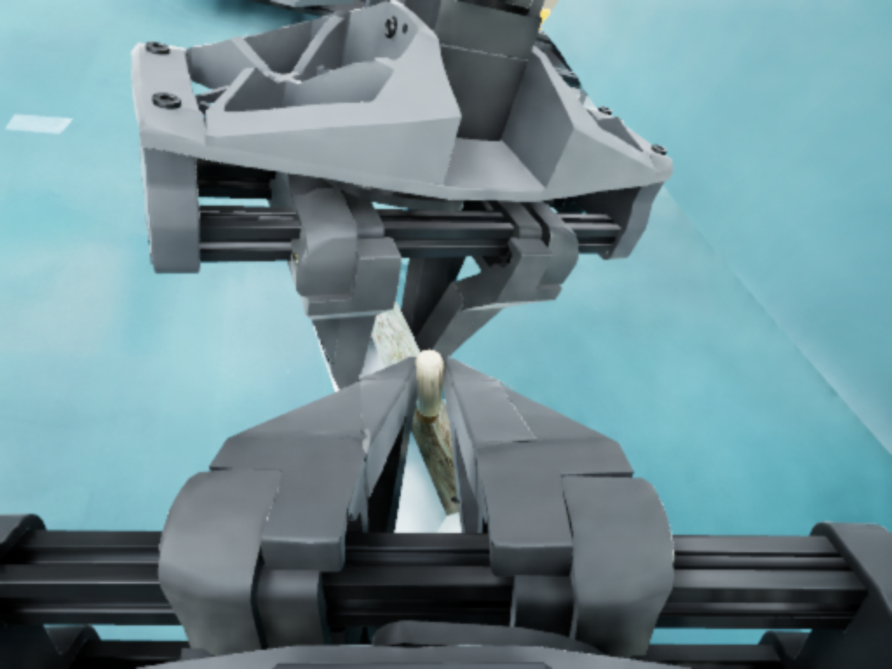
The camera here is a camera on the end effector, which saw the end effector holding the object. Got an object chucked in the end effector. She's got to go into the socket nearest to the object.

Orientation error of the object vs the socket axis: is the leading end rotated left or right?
right
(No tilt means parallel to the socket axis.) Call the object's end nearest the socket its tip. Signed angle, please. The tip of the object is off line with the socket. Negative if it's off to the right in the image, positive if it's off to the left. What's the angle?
-14°
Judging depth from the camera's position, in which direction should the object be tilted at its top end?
Away from the camera's position
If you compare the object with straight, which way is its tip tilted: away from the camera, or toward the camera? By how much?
Away from the camera, 7 degrees
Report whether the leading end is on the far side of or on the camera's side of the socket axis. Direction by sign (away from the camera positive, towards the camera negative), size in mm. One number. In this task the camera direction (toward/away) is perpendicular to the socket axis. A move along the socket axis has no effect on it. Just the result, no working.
-2.0
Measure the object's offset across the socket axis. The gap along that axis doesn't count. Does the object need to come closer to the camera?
No.
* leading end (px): (429, 409)
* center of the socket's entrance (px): (427, 412)
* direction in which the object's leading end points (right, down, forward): [-0.02, 0.70, 0.71]
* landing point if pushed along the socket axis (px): (426, 417)
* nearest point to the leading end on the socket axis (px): (430, 404)
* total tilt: 16 degrees
